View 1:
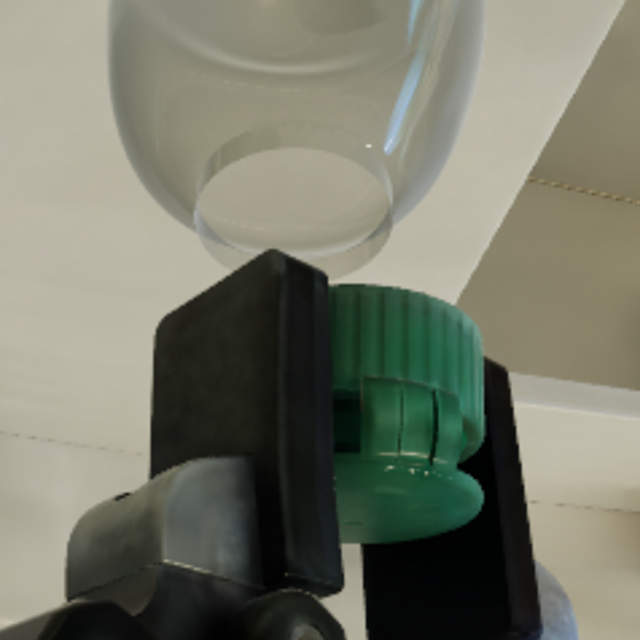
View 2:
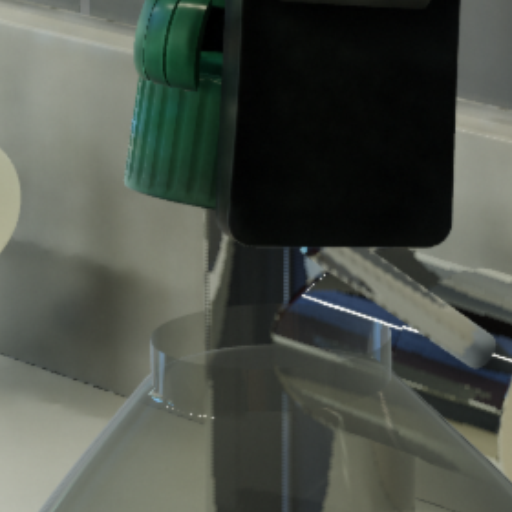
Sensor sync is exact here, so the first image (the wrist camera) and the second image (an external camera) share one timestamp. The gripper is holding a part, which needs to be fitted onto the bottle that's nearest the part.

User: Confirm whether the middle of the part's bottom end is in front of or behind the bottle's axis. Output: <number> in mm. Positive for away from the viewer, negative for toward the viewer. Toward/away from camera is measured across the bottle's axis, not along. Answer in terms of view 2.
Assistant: +13.0
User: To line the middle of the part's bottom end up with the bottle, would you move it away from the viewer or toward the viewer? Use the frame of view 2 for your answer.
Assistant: Toward
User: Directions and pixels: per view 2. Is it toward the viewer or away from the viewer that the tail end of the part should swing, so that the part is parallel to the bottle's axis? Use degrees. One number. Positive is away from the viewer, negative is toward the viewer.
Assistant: -8
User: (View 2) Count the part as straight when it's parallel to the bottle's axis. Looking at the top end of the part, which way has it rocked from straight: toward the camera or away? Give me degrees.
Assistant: Away from the camera, 8°
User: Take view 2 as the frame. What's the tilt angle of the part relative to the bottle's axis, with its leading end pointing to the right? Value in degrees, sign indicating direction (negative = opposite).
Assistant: -9
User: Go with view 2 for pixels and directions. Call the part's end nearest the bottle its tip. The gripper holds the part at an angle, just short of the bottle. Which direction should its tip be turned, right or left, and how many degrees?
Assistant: Right, 9 degrees
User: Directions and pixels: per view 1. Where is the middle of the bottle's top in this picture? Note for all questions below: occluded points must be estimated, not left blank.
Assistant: (293, 195)
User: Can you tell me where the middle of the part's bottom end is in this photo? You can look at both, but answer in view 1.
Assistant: (356, 344)
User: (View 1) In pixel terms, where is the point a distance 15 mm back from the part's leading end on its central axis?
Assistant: (354, 463)
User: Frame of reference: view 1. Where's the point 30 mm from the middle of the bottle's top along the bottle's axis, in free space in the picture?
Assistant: (295, 403)
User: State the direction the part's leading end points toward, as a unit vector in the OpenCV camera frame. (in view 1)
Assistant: [0.02, -0.87, 0.50]
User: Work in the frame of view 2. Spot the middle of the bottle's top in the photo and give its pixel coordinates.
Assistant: (271, 377)
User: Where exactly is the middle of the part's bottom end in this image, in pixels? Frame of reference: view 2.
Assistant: (272, 203)
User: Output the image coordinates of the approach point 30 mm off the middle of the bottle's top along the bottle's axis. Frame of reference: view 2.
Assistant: (264, 72)
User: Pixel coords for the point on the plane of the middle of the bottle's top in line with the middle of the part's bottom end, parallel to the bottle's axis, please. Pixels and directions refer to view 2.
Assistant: (276, 341)
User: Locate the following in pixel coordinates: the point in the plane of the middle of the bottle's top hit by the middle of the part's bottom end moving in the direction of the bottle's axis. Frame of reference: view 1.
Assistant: (351, 255)
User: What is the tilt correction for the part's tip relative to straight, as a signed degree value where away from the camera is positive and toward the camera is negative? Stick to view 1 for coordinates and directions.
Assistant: +11°
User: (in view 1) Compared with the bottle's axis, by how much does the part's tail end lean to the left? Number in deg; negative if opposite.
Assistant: +3
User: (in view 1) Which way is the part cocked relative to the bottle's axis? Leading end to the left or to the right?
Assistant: Right
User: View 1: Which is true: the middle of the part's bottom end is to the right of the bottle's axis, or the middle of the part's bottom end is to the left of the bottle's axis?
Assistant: Right
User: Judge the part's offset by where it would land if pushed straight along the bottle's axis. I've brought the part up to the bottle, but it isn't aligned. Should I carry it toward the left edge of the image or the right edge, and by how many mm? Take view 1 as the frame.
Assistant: The left edge, 6.9 mm
